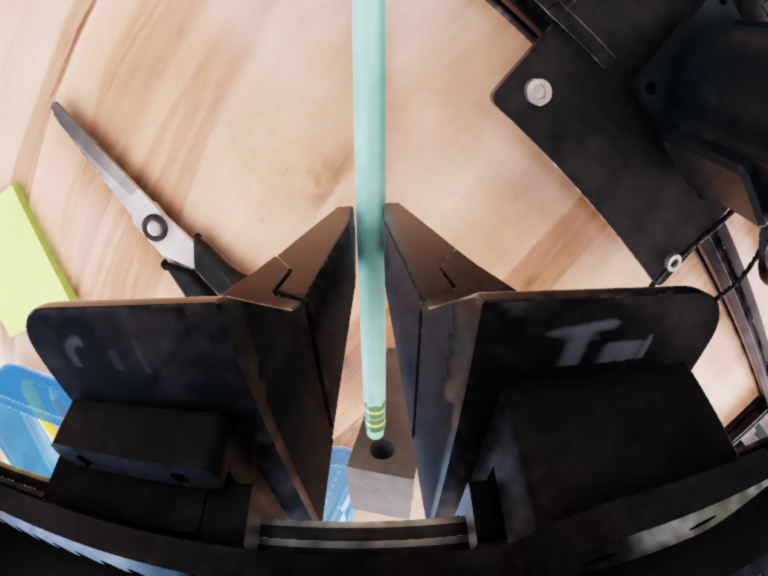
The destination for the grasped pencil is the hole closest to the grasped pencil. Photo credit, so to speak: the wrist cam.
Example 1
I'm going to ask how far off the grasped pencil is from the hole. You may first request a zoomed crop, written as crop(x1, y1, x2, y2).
crop(320, 380, 430, 490)
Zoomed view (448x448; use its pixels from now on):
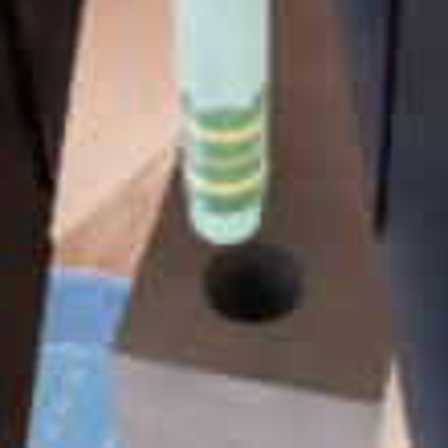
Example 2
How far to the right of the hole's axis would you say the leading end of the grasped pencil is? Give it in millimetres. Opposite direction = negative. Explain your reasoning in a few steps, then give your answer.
Leading end at [226, 221], hole at [253, 282]
Gap along the axis ≈ 9.5 mm
Pushed straight in, it lands at [227, 280]
Its miss has a component of 26.1 px left
Scale that way ≈ 10.49 px/mm
Offset = 26.1 / 10.49 = 2.5 mm
=> -2.5
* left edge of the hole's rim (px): [201, 282]
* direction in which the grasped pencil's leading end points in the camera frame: [0.00, 0.86, 0.51]
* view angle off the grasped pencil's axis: 38°
